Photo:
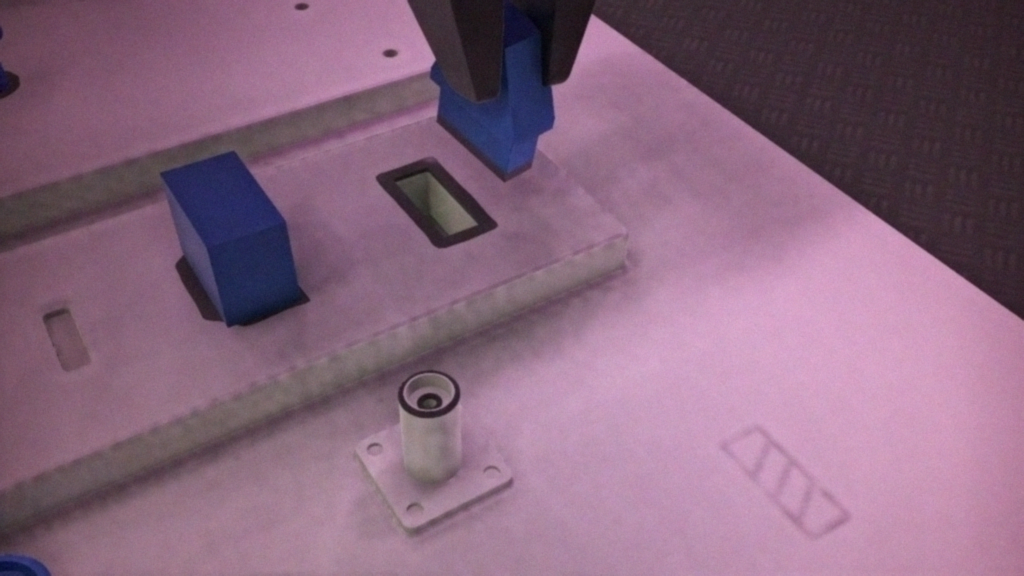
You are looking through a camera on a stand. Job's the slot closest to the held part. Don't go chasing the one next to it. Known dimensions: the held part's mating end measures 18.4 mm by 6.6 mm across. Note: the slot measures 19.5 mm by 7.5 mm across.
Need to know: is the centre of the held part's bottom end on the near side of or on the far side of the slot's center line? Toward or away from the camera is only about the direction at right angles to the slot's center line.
far side
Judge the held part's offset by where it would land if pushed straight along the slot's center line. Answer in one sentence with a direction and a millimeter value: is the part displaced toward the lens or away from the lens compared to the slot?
It is displaced 5.3 mm away from the lens.
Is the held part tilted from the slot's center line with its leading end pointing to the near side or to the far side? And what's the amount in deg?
8° to the far side
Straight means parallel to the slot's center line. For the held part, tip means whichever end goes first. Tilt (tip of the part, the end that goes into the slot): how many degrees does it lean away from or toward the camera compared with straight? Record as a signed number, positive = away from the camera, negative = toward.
8°
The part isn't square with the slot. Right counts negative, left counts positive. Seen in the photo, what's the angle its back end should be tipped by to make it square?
7°
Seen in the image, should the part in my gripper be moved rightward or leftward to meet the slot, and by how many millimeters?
Leftward, 8.6 mm
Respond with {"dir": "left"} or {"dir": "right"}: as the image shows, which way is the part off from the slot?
{"dir": "right"}
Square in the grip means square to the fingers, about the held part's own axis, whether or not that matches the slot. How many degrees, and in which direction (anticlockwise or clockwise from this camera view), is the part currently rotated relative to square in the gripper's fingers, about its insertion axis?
14°, anticlockwise
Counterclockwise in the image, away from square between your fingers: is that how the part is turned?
Yes
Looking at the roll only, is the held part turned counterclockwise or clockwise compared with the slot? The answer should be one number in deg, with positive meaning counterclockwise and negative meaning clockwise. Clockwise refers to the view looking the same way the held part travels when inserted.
11
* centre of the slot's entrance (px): (435, 200)
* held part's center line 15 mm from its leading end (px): (495, 77)
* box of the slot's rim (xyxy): [391, 166, 481, 237]
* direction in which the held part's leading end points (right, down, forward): [-0.15, 0.63, 0.76]
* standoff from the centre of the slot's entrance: 8.2 mm
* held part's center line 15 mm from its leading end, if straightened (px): (483, 69)
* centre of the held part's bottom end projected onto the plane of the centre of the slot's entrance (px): (483, 182)
